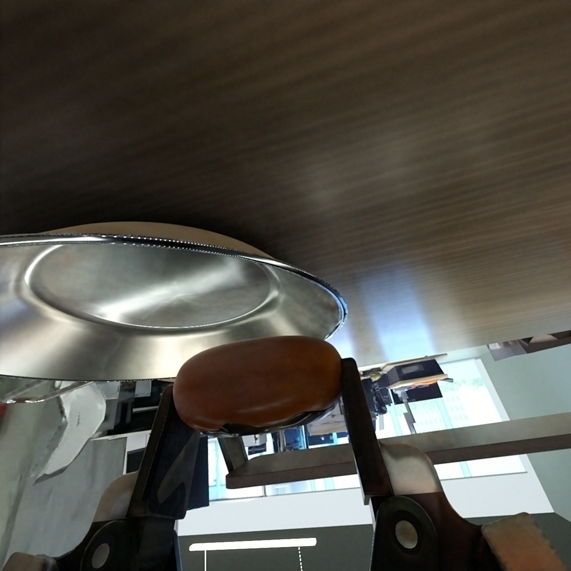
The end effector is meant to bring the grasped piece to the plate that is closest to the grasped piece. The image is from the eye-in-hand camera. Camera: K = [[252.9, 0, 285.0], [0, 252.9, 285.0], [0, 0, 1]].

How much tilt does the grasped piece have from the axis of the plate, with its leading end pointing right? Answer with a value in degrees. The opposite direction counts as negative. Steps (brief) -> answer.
Leading end at [260, 350]
20 mm back along its center line: [265, 403]
If it were straight, that would be at [265, 403]
The difference has a component of 1.0 px right
At about 2.66 px/mm, that's 1.0 / 2.66 = 0.4 mm
Its back end leans asin(0.4 / 20) = 1° that way, so its leading end points left
Answer: -1

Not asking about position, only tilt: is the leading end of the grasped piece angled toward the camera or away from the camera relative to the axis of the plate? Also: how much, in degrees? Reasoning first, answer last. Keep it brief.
If it were straight, the grasped piece would be seen about 77° from end-on
It's seen about 81° from end-on
Its back end leans 81 - 77 = 4° away from the camera, so its leading end points toward the camera
Answer: 4 degrees toward
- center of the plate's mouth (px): [170, 348]
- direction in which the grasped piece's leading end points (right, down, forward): [-0.14, -0.91, 0.39]
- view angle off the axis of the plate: 75 degrees
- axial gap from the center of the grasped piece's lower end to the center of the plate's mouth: 4.3 mm
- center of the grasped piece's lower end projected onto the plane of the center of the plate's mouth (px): [259, 339]
